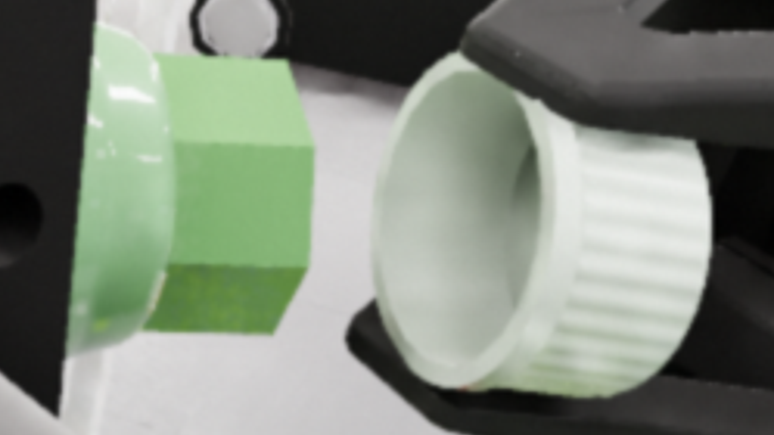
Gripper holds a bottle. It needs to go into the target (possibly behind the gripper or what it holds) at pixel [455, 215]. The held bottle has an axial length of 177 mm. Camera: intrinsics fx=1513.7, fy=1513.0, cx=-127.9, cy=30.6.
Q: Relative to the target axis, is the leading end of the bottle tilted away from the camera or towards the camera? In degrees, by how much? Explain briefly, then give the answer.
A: Leading end at (258, 191)
10 mm back along its center line: (155, 187)
If it were straight, that would be at (157, 178)
The difference has a component of 1.2 px away from the camera
At about 3.66 px/mm, that's 1.2 / 3.66 = 0.3 mm
Its back end leans asin(0.3 / 10) = 2° that way, so its leading end points towards the camera
=> towards, 2°
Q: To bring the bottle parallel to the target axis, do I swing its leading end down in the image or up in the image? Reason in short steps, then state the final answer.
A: Leading end at (258, 191)
10 mm back along its center line: (155, 187)
If it were straight, that would be at (157, 178)
The difference has a component of 8.9 px down in the image
At about 10.78 px/mm, that's 8.9 / 10.78 = 0.8 mm
Its back end leans asin(0.8 / 10) = 5° that way, so its leading end points up in the image
=> down
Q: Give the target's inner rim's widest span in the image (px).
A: 298 px
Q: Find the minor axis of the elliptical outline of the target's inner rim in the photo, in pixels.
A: 160 px
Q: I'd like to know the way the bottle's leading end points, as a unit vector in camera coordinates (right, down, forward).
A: [0.99, 0.05, 0.12]
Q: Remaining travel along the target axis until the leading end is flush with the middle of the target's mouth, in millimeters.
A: 19.7 mm
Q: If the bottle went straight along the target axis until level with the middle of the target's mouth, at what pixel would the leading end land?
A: (452, 215)
